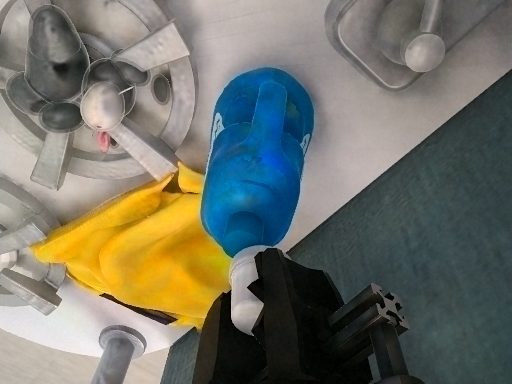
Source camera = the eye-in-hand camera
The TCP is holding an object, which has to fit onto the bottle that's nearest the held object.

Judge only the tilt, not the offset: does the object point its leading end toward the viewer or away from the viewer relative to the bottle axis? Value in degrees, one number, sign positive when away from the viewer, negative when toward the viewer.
0
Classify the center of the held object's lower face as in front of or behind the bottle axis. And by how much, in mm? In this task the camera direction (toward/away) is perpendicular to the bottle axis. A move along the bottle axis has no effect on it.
behind, 6.7 mm
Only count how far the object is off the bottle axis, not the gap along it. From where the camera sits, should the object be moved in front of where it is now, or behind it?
in front
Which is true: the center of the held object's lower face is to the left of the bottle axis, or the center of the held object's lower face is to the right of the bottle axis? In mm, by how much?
right, 9.0 mm
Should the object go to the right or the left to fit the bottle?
It should go to the left.
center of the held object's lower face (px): (262, 269)
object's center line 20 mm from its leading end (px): (259, 310)
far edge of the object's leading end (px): (259, 292)
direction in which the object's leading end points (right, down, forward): [0.07, -0.55, 0.83]
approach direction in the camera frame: [0.08, -0.56, 0.82]
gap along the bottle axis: 3.9 mm
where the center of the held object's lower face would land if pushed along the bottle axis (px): (263, 262)
